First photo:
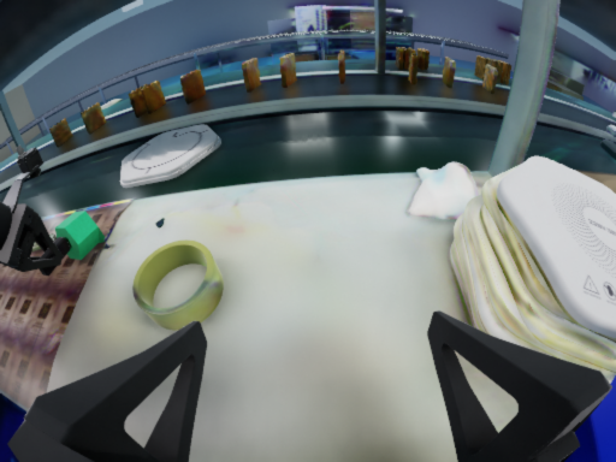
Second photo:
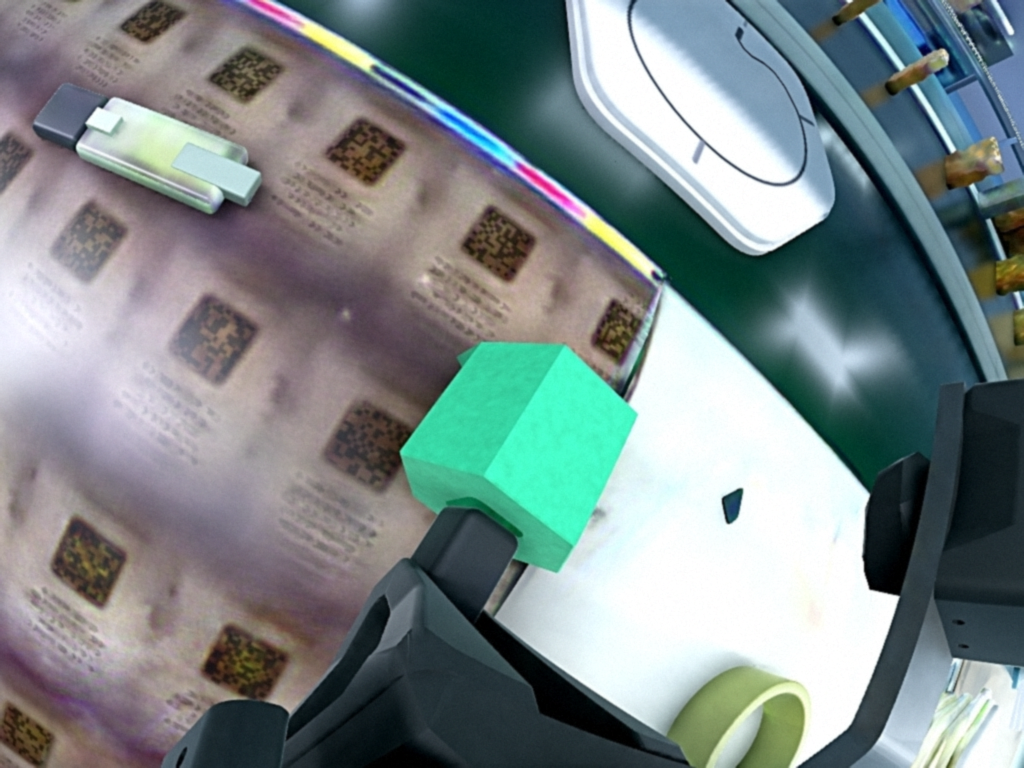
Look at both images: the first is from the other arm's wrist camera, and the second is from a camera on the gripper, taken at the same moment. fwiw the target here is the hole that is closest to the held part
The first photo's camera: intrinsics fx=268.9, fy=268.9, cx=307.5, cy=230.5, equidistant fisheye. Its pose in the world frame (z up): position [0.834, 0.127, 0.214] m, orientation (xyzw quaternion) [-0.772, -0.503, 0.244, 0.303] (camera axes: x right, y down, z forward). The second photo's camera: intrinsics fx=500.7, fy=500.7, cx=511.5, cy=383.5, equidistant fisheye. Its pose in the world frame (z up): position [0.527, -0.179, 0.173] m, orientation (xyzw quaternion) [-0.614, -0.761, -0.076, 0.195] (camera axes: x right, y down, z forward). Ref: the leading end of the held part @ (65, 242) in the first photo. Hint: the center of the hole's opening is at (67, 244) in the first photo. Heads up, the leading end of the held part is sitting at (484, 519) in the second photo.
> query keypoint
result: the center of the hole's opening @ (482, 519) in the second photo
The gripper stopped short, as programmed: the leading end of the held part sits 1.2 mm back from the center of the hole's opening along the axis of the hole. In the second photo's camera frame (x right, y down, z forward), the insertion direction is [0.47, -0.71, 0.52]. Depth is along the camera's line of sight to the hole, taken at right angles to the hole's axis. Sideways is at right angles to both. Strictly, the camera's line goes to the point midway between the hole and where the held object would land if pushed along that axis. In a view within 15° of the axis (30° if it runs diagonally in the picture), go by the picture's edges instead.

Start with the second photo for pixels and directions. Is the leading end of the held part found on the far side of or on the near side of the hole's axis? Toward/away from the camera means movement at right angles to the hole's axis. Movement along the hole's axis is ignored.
near side
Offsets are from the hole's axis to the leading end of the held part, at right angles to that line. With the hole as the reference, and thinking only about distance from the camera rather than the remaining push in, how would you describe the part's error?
Closer to the camera than the target
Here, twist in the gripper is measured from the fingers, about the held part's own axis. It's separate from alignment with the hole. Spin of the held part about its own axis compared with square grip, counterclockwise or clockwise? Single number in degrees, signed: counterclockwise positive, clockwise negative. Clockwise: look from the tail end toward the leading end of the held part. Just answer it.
1
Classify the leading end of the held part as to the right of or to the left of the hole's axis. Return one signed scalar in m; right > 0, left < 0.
0.0003
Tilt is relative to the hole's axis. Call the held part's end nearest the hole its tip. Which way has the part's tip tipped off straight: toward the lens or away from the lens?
Toward the lens, by 5°.
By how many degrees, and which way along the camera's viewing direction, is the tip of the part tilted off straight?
5° toward the camera
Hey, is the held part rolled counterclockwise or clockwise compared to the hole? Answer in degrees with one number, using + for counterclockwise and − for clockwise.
-4
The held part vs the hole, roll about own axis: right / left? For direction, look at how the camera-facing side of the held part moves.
right
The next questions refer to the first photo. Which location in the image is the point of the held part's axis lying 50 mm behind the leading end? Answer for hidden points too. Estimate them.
(44, 266)
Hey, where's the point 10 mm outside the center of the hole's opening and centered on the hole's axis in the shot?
(63, 248)
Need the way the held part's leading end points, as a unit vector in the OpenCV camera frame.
[0.06, -0.61, 0.79]
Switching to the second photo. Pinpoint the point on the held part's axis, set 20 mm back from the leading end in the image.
(446, 580)
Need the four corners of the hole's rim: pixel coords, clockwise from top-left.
(441, 502), (474, 495), (528, 536), (490, 538)
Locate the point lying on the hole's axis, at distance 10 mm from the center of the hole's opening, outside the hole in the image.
(465, 547)
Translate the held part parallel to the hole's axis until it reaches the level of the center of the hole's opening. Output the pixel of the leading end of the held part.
(486, 515)
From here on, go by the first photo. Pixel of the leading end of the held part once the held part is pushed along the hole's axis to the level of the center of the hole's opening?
(65, 241)
